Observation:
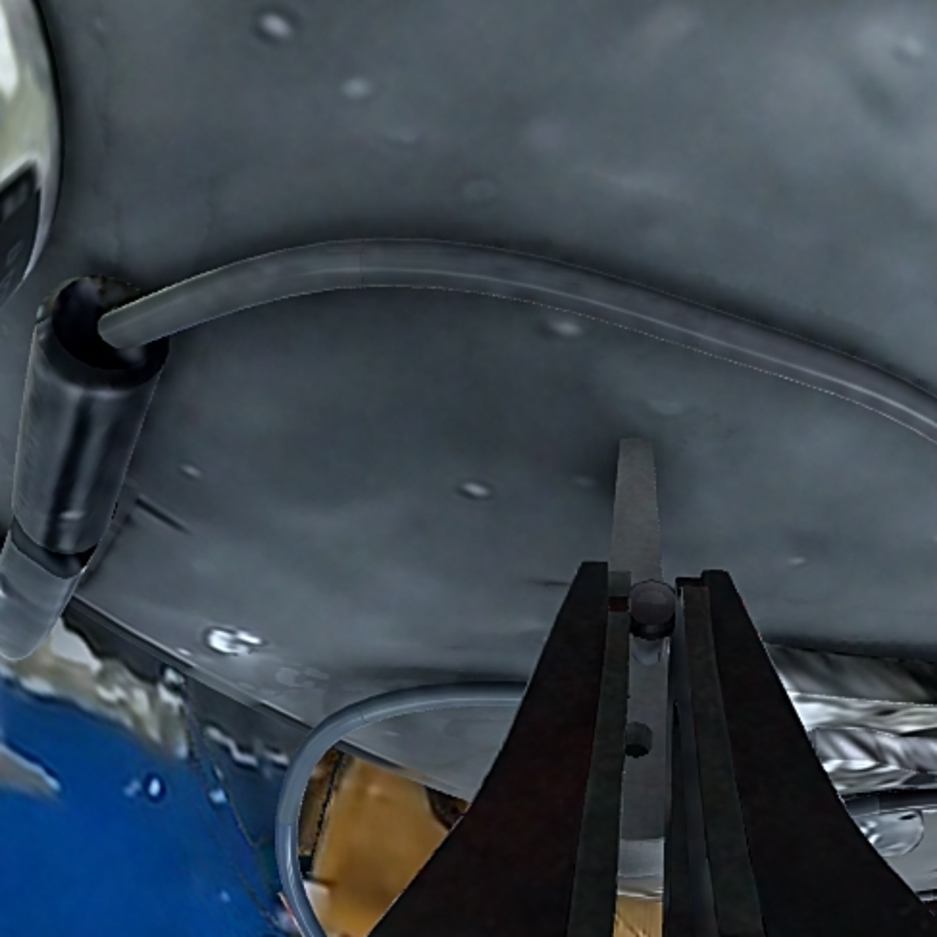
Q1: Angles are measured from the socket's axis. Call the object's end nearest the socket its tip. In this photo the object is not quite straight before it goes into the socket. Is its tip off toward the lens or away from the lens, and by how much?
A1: Away from the lens, 5°
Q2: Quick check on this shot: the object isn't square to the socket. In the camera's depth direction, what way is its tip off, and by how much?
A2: Away from the camera, 5°
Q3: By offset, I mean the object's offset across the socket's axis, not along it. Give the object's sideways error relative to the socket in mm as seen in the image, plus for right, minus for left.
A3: +1 mm
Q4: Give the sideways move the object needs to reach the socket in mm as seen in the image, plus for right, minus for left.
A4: -1 mm
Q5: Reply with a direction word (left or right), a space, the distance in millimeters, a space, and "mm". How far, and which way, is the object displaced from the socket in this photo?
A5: right 1 mm
